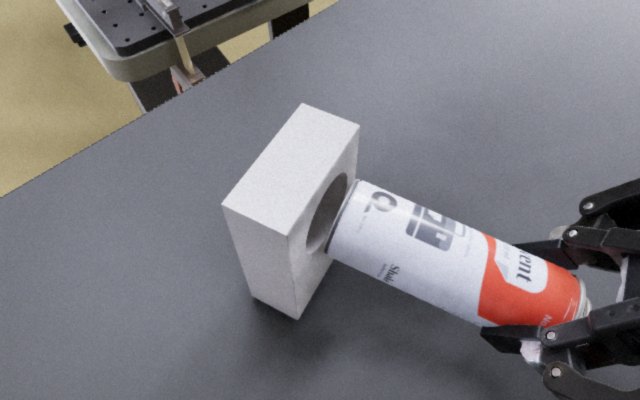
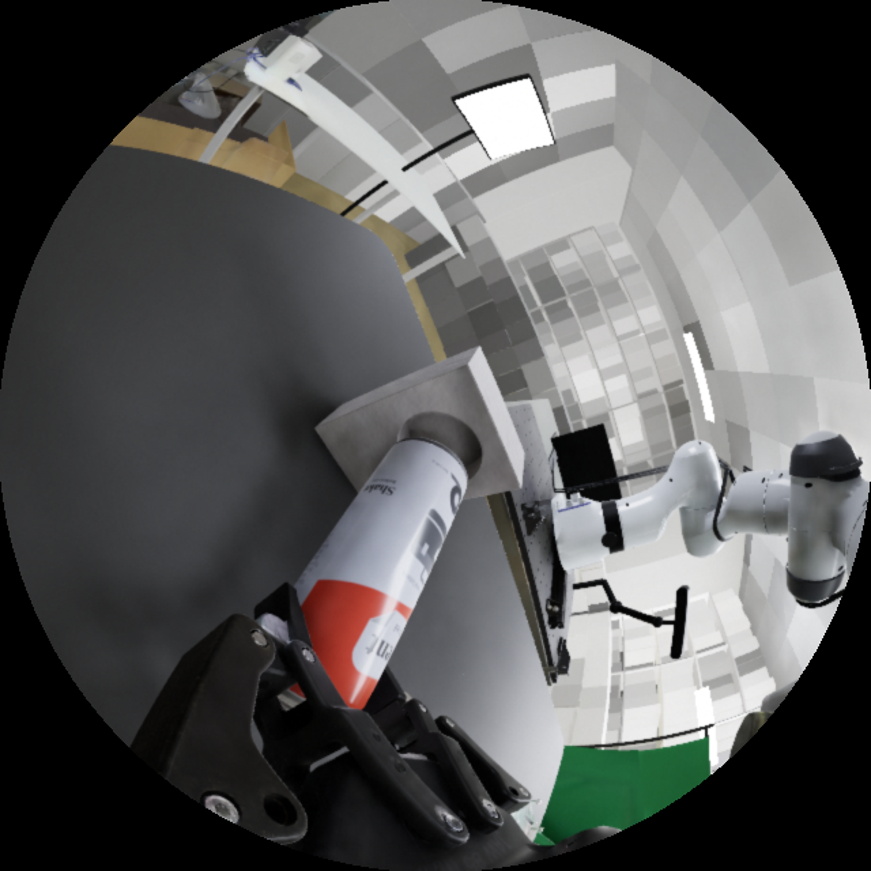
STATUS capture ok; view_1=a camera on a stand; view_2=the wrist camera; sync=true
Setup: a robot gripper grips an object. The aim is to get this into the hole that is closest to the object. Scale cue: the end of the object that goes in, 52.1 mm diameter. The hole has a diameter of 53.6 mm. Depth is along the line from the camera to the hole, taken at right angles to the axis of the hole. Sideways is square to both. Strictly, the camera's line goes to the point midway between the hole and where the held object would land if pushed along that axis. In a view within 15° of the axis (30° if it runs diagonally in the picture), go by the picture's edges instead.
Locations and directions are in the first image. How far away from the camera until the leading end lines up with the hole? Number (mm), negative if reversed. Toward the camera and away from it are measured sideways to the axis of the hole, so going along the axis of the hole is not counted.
-12.2

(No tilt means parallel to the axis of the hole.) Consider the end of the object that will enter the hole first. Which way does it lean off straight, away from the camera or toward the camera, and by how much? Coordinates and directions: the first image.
Toward the camera, 8°

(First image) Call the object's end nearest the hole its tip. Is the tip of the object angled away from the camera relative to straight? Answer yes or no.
no

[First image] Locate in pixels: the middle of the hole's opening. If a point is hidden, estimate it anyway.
[327, 213]

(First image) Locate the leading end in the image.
[339, 215]

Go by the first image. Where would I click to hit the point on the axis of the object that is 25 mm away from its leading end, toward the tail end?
[376, 232]

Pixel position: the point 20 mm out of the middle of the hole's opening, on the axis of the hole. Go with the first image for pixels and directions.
[357, 227]

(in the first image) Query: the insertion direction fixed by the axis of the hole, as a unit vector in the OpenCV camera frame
[-0.88, -0.39, 0.27]

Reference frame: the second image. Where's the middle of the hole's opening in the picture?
[438, 451]

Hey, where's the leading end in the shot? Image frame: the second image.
[428, 469]

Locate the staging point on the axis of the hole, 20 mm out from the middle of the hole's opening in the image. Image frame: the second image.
[428, 471]

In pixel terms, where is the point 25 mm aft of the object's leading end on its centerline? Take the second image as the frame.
[411, 499]

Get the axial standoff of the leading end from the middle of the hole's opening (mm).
4.7 mm

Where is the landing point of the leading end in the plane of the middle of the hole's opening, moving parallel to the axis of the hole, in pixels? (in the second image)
[430, 465]

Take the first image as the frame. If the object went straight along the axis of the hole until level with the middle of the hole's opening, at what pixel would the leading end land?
[333, 212]
